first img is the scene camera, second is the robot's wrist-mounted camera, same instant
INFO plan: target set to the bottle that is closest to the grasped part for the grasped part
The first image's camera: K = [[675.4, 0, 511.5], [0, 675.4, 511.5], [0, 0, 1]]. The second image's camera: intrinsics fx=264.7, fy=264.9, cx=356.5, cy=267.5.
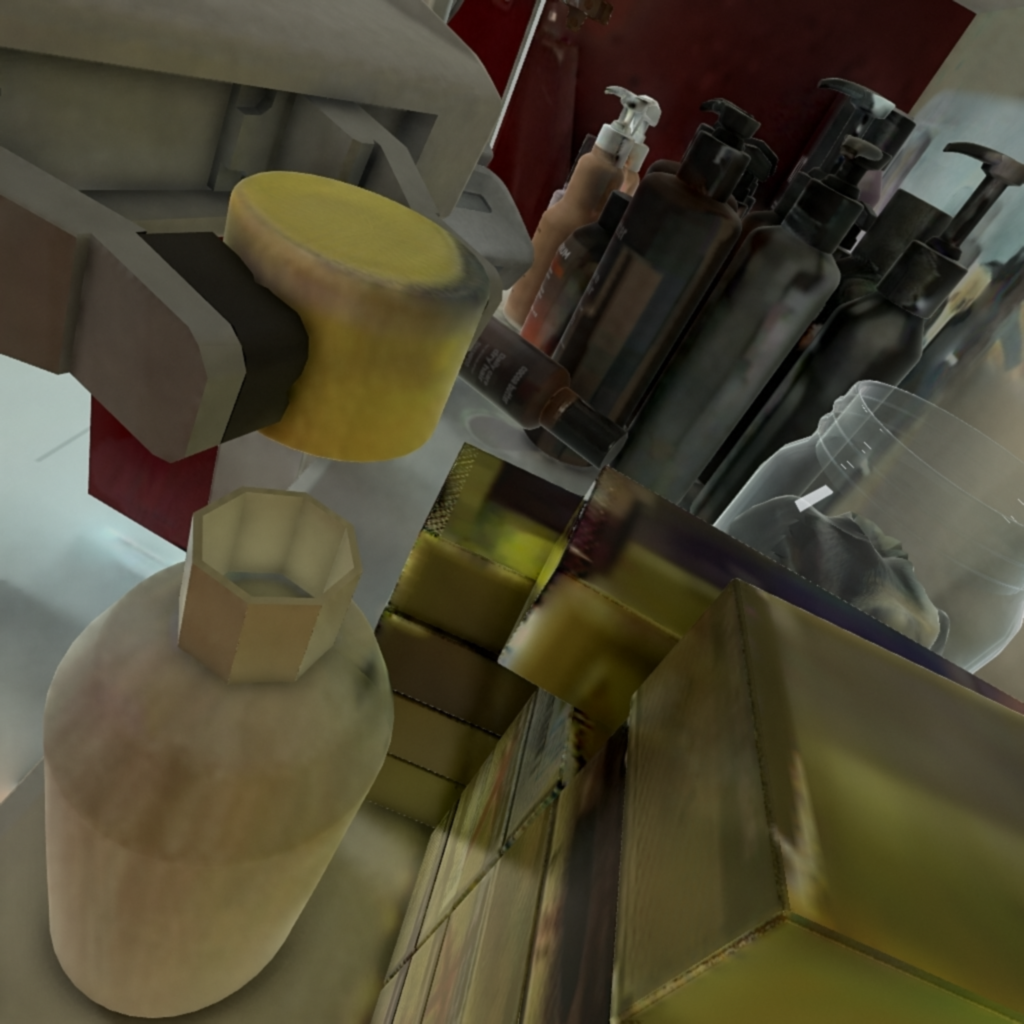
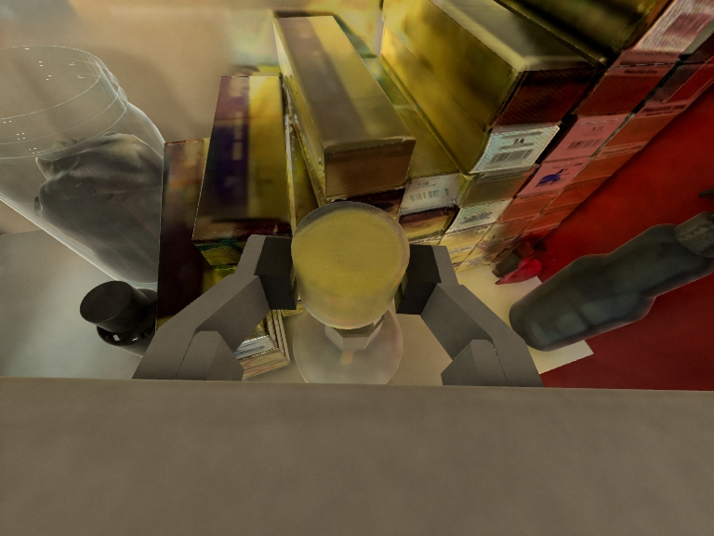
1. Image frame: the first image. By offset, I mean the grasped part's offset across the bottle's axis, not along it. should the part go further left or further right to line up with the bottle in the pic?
further left

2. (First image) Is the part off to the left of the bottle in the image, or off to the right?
It's off to the right.

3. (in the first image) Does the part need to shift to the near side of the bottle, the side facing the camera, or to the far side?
near

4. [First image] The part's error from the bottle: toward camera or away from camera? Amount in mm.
Away from camera, 5.2 mm.
